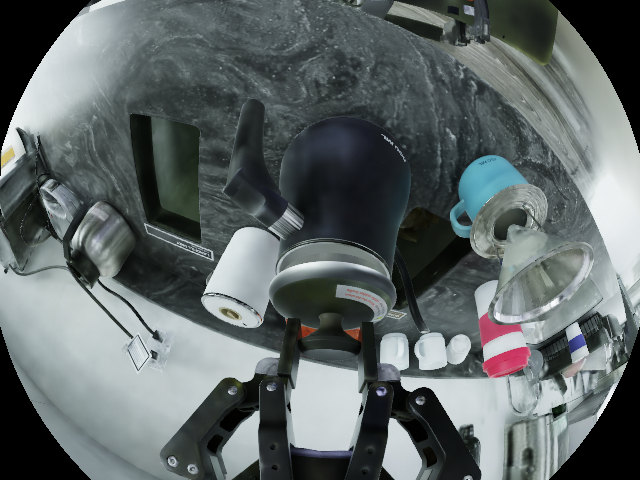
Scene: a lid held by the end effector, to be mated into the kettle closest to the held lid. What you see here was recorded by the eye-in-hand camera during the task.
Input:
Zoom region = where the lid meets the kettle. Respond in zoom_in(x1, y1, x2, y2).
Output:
zoom_in(220, 150, 460, 390)
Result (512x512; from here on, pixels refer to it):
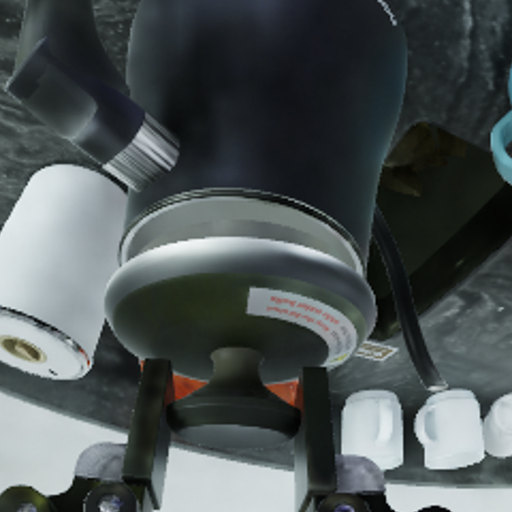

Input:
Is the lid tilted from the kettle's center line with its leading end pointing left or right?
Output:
left

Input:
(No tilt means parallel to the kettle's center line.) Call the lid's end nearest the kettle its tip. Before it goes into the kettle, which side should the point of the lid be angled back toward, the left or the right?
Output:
It should be angled back toward the right.

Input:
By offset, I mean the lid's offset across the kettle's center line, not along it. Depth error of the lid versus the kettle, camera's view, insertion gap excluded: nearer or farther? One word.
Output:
nearer

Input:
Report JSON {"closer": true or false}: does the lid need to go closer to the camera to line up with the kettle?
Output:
{"closer": false}

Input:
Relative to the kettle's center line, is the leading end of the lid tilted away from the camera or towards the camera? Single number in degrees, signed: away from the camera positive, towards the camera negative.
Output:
-3.5
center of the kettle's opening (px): (240, 283)
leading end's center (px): (241, 288)
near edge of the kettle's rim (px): (250, 201)
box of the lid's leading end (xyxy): [131, 218, 351, 335]
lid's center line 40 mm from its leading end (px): (234, 411)
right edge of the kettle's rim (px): (354, 297)
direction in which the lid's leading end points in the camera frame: [0.07, -0.74, 0.67]
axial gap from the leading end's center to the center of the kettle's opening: 4.1 mm
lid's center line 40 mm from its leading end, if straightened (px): (224, 408)
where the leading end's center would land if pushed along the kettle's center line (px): (242, 277)
